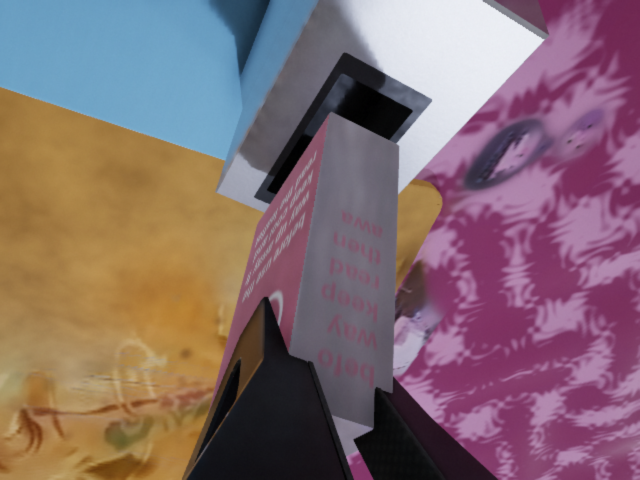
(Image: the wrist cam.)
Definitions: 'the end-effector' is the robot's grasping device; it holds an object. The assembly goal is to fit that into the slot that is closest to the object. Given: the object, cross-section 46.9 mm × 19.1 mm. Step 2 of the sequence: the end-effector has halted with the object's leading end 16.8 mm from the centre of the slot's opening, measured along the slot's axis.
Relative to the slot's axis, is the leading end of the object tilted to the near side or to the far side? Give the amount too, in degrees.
Far side, 0.4 deg

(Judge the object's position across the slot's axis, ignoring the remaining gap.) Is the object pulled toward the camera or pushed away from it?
pulled

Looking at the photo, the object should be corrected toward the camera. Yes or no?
No

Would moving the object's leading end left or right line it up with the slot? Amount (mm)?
Right, 2 mm

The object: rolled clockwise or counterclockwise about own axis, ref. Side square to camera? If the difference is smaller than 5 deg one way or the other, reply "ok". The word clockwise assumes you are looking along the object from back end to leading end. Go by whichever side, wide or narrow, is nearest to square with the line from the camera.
Clockwise

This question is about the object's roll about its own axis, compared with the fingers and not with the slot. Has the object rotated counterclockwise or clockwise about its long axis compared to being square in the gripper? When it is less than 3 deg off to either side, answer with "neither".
neither

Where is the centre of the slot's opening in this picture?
[333, 154]

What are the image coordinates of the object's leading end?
[321, 188]

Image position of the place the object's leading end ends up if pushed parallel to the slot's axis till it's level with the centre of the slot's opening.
[327, 147]

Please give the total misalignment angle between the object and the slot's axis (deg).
0.6 deg
